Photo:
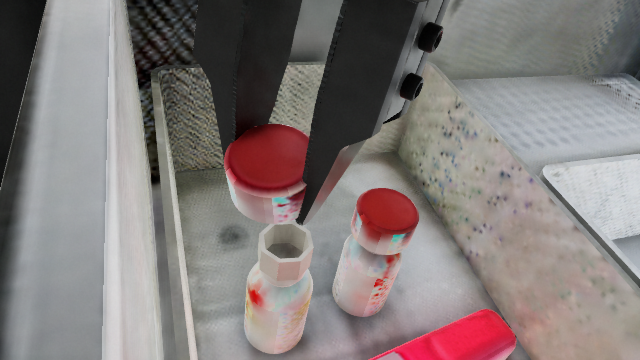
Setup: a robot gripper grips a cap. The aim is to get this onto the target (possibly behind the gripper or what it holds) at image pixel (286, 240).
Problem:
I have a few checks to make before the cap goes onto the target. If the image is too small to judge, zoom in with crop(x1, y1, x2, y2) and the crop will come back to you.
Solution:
crop(170, 70, 440, 340)
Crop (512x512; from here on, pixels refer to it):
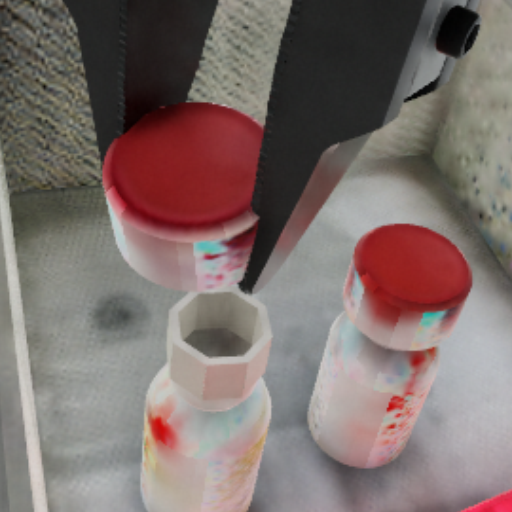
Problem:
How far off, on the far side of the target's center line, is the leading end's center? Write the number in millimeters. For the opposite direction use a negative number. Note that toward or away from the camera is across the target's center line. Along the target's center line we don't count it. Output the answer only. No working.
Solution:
-8.4
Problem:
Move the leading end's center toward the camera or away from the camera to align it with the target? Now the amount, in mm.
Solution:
8.4 mm away
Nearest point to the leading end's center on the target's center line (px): (240, 187)
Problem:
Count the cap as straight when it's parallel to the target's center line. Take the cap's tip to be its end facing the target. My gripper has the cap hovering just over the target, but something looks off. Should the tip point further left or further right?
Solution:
Further left.
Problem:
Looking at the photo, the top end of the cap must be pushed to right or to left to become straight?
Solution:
right
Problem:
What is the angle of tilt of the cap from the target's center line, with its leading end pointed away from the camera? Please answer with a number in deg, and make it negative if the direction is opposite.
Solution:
11
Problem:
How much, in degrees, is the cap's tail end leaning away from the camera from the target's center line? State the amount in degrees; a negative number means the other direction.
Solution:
-11
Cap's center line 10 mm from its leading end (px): (194, 176)
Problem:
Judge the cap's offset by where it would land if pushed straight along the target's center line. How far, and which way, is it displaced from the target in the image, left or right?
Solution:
5.2 mm left
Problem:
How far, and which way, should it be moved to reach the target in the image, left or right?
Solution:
5.2 mm right
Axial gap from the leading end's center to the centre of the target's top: 30.8 mm
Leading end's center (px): (198, 222)
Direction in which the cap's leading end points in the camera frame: [-0.03, 0.60, 0.80]
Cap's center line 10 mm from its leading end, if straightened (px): (204, 166)
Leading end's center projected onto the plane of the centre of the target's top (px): (183, 359)
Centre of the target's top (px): (220, 323)
